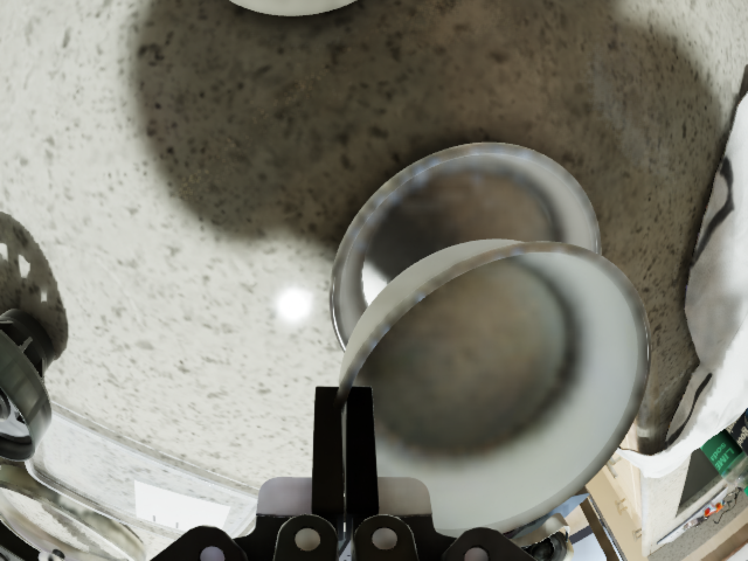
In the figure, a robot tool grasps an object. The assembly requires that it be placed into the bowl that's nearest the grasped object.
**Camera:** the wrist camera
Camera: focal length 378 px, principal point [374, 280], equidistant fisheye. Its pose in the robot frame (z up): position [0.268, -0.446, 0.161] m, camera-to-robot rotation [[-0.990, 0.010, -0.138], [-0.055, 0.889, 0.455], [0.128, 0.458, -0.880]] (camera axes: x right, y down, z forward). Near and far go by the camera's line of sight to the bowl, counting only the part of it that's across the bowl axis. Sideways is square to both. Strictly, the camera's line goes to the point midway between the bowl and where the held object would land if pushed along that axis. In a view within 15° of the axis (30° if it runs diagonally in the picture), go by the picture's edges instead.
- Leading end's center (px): [470, 365]
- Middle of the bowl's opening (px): [482, 296]
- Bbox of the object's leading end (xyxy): [354, 251, 567, 454]
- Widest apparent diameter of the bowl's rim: 277 px
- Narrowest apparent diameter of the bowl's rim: 227 px
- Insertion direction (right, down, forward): [-0.13, -0.46, 0.88]
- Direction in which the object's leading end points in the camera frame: [-0.13, -0.25, 0.96]
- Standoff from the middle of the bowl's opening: 29 mm
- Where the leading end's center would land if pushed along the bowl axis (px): [449, 325]
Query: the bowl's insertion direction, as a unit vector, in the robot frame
[0.00, 0.00, -1.00]
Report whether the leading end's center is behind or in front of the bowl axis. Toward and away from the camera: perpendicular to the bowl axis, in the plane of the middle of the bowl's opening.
Behind
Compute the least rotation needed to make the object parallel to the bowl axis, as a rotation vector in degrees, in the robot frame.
[-13, -1, 0]
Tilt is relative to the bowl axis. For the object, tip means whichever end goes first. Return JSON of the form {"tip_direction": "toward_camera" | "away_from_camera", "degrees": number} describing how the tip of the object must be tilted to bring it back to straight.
{"tip_direction": "toward_camera", "degrees": 10}
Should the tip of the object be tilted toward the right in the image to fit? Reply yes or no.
yes
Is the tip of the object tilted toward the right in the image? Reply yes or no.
no
